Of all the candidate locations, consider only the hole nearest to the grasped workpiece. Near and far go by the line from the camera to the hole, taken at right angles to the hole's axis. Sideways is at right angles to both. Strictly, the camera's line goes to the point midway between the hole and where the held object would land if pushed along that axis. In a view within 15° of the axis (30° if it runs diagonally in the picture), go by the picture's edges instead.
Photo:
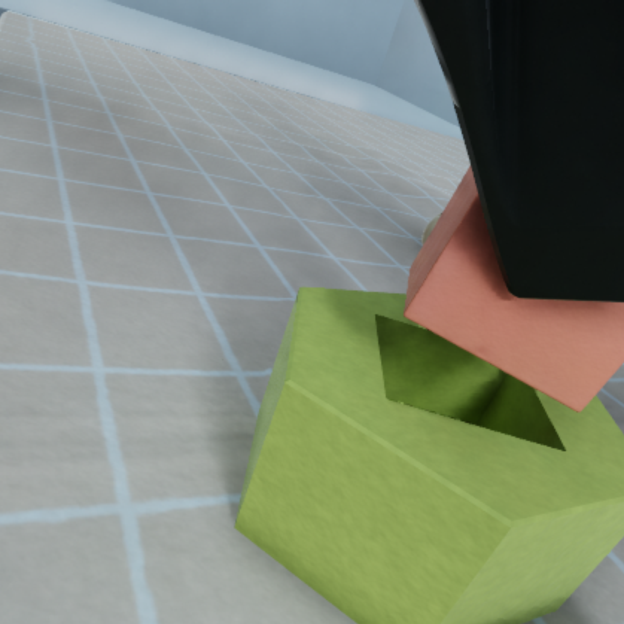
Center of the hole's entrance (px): [460, 375]
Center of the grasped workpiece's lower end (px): [482, 332]
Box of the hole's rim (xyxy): [374, 313, 568, 452]
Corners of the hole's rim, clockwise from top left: [374, 313], [516, 357], [568, 452], [385, 398]
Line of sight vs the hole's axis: 66°
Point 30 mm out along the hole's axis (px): [534, 240]
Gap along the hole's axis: 10 mm
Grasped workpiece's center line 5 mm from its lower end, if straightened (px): [494, 310]
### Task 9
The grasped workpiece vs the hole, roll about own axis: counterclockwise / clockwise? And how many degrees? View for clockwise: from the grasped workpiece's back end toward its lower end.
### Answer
Clockwise, 11°
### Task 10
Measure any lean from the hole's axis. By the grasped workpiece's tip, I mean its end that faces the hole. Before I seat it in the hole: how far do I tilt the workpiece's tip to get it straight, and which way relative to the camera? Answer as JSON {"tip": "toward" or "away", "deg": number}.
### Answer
{"tip": "away", "deg": 6}
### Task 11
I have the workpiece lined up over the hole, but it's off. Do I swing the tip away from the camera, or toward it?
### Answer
Away from the camera.
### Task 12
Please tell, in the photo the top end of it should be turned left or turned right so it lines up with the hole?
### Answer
left
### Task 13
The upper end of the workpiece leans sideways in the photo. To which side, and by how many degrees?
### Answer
Right, 6°
